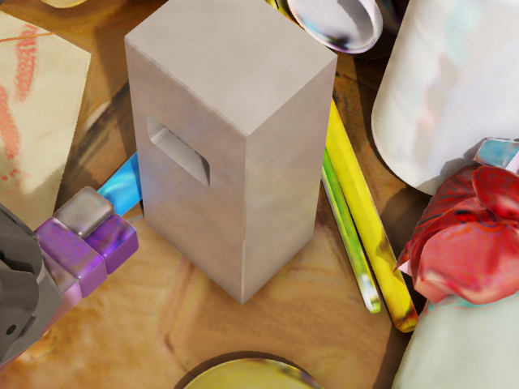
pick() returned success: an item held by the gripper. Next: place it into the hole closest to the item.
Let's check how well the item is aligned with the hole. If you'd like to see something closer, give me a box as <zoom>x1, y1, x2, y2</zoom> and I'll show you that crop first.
<zoom>0, 50, 280, 330</zoom>
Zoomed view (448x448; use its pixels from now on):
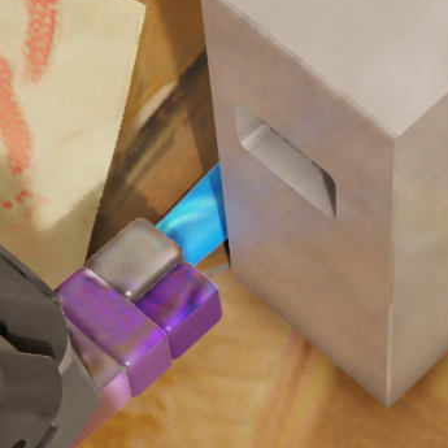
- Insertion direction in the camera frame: [0.68, -0.63, 0.38]
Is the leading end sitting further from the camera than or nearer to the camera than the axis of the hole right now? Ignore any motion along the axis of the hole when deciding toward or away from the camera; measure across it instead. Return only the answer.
Further
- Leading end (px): (185, 261)
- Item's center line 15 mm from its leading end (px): (123, 316)
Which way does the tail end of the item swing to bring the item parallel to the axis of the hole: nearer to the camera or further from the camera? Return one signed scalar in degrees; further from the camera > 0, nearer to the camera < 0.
0.4
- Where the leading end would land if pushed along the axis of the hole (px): (287, 171)
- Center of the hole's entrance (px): (285, 160)
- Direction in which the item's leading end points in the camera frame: [0.67, -0.63, 0.39]
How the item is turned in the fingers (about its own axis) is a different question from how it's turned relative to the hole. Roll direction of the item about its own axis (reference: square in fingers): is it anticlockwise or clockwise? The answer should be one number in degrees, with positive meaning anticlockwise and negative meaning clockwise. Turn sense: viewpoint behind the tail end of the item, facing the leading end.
-0.3
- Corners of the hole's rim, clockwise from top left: (233, 96), (335, 179), (336, 223), (238, 142)
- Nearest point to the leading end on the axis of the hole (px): (182, 251)
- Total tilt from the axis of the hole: 0.4°
